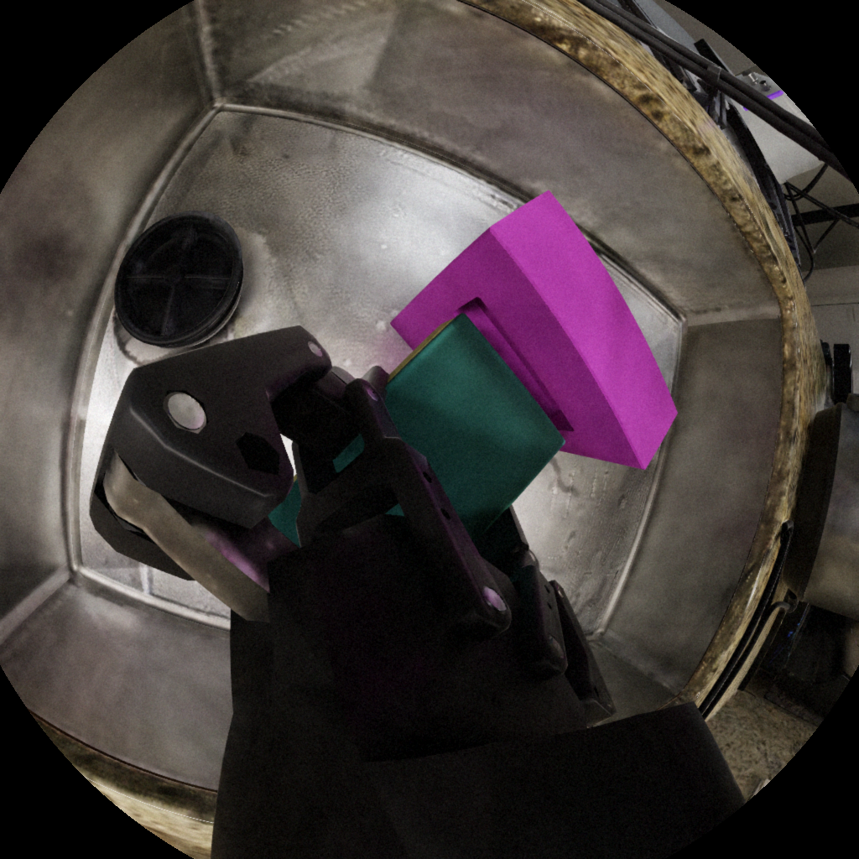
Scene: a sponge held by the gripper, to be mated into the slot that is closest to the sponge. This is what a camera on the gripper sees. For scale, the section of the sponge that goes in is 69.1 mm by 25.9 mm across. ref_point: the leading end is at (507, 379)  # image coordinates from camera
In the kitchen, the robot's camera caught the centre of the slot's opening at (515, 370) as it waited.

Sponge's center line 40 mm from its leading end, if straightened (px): (439, 449)
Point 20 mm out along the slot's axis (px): (484, 402)
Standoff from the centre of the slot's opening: 6.3 mm

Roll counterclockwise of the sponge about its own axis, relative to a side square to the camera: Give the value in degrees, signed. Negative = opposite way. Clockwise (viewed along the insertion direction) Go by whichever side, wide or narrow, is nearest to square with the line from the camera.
-21
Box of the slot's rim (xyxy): [450, 296, 576, 432]
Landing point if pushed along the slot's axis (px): (516, 369)

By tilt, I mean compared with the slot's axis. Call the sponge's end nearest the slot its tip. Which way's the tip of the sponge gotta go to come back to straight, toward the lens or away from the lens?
Away

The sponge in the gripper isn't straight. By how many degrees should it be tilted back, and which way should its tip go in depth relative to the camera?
6°, tip away from the camera
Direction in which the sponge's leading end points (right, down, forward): [0.69, -0.72, 0.07]
